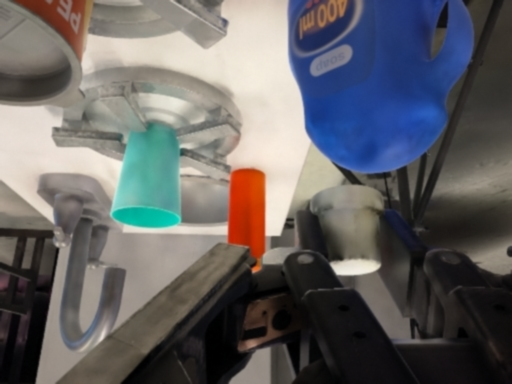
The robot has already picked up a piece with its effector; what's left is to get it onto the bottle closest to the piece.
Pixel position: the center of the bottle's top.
[383, 167]
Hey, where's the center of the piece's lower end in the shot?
[345, 200]
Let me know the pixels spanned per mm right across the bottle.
2.7
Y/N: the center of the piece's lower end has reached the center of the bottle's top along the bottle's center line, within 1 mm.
no
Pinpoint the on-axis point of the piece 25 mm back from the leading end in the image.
[351, 268]
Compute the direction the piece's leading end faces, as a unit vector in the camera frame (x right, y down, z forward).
[0.01, -0.90, 0.43]
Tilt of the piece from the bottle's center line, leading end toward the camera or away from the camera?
away
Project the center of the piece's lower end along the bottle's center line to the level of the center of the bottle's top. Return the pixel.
[343, 159]
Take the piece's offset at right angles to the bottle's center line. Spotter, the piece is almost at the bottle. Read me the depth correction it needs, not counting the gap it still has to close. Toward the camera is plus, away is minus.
-9.7 mm
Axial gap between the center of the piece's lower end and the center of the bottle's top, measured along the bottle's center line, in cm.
1.59 cm
